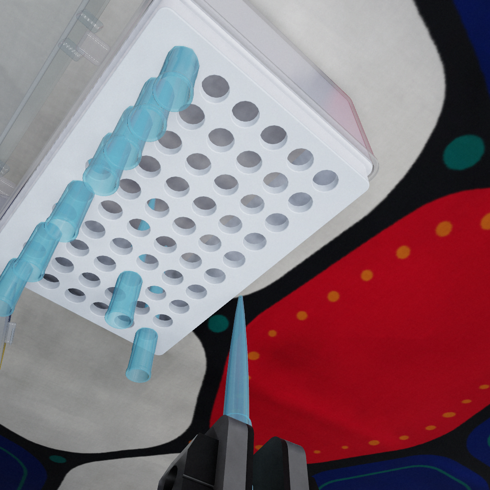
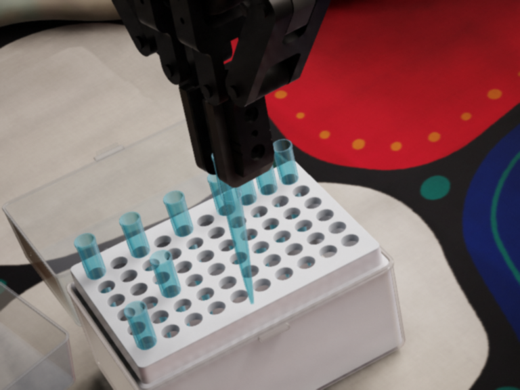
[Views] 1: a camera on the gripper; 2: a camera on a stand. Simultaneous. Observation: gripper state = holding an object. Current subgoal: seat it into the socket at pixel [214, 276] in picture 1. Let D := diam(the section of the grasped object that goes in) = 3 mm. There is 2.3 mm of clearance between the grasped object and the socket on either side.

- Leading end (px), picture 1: (240, 296)
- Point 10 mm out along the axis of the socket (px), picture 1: (212, 297)
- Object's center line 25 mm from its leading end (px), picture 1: (238, 348)
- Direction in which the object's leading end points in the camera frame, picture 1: [0.02, -0.55, 0.83]
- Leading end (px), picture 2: (252, 303)
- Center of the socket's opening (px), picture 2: (238, 296)
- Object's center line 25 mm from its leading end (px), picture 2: (242, 252)
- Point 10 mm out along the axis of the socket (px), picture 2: (233, 278)
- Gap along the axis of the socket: 3 mm
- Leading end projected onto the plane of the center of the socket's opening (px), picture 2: (254, 309)
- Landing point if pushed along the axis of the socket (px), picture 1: (240, 290)
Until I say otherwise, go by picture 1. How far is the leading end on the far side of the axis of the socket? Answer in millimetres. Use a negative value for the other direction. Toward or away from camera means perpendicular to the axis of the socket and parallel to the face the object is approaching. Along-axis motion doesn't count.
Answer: 6
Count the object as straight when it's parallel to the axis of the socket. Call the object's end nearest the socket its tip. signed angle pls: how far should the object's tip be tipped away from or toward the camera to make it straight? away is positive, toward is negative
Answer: -6°
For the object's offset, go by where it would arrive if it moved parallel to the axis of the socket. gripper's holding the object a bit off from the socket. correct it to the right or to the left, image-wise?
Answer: to the left
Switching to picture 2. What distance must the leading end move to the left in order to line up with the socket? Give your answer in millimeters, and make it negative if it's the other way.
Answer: 5
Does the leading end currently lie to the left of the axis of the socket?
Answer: No
